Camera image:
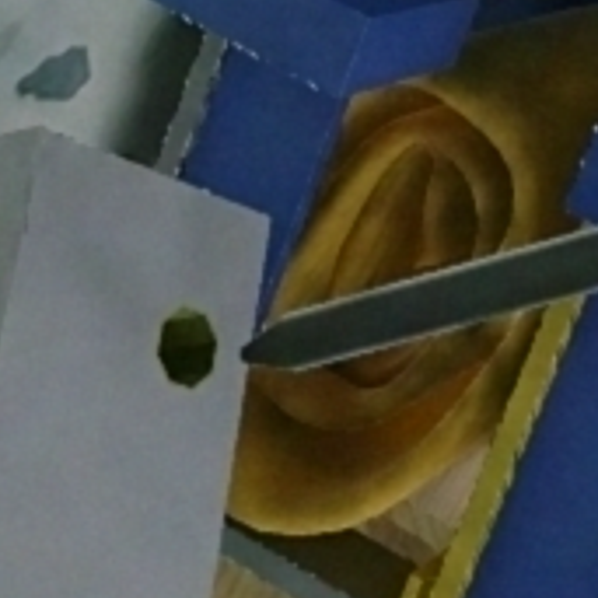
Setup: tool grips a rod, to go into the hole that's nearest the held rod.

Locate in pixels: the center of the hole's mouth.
(187, 347)

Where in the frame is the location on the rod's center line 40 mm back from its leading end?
(519, 280)

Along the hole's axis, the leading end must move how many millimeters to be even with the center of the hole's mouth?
12.0 mm

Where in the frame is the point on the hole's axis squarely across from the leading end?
(263, 334)

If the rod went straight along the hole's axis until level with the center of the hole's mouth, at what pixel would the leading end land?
(168, 367)

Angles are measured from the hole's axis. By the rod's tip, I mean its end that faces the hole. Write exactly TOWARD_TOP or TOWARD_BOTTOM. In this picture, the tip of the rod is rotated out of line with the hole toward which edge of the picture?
TOWARD_BOTTOM

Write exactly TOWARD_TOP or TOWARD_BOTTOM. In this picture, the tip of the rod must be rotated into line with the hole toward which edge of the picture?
TOWARD_TOP

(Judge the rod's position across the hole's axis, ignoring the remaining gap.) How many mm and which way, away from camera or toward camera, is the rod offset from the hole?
3.3 mm toward the camera.
